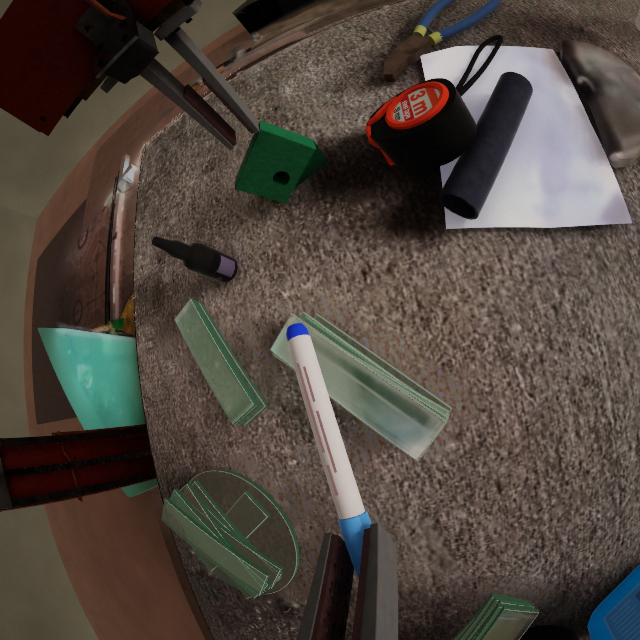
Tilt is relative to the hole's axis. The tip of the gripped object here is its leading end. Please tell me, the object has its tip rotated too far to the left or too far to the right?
Too far to the left.

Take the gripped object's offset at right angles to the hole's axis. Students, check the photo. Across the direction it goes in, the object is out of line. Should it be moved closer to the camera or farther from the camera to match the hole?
Farther

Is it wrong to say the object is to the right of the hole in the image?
Yes

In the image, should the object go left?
No

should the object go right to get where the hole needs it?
yes

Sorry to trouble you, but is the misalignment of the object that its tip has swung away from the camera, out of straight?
No

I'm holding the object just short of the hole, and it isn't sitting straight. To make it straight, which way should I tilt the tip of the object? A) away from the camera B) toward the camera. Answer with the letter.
A

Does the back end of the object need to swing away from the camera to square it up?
No
